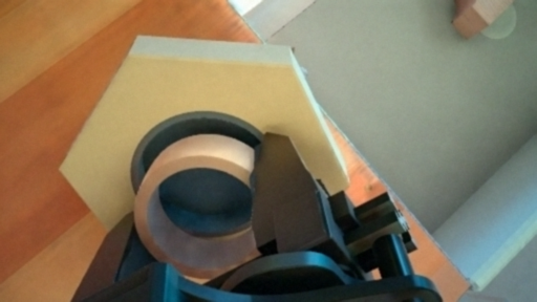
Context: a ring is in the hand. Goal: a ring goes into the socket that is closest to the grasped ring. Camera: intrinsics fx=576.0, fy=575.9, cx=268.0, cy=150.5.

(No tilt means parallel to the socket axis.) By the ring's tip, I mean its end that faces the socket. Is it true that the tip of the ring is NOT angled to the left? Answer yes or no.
yes

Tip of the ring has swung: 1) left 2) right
2

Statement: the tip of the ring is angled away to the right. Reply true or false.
true

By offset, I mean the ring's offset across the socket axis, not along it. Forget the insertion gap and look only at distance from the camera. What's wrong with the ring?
Too far from the camera.

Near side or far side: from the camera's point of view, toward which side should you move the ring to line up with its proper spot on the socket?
Near side

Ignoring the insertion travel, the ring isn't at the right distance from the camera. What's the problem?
It's too far from the camera.

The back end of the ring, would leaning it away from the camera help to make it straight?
Yes

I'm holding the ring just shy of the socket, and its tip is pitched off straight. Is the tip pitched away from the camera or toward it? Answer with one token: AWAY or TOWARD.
AWAY

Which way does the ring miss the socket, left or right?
right

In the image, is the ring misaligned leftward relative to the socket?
No
